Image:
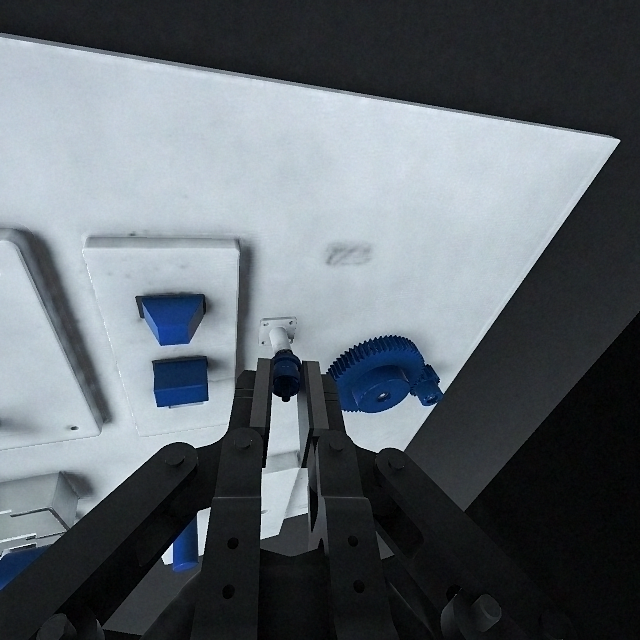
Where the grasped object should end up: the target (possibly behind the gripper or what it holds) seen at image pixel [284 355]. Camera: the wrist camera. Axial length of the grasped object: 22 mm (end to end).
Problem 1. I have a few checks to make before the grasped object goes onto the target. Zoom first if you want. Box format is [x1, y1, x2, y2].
[230, 340, 330, 440]
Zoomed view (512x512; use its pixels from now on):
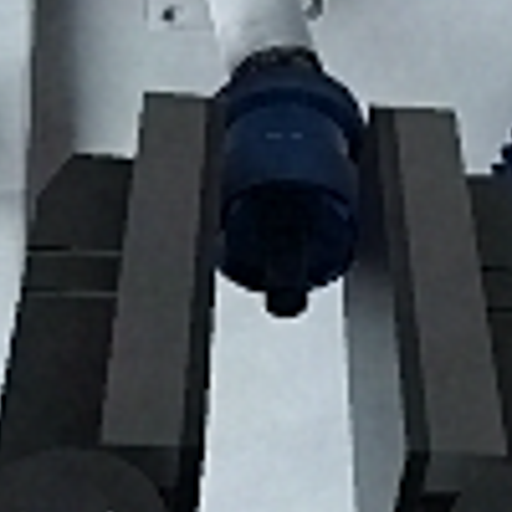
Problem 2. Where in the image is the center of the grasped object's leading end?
(282, 124)
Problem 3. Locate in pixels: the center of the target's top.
(277, 81)
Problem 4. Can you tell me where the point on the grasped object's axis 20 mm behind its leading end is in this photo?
(286, 288)
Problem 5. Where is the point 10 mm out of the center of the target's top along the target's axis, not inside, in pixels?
(302, 169)
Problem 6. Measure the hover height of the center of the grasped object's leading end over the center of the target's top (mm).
2.1 mm
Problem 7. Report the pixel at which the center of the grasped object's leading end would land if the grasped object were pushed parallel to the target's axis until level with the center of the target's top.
(277, 106)
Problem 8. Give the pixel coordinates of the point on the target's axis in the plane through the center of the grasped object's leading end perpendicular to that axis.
(282, 99)
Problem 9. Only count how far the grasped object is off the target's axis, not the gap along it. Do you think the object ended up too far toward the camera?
No
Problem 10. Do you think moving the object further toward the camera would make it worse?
No
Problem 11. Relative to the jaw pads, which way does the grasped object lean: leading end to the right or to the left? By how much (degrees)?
left, 0.8°
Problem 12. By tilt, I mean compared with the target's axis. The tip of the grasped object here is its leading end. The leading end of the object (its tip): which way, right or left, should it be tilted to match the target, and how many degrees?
Left, 9.3°
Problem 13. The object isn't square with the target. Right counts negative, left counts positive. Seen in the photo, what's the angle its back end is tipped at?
9.3°
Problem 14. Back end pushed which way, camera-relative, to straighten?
Away from the camera.
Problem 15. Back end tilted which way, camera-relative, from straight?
Toward the camera.
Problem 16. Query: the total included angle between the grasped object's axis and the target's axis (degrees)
15.2°
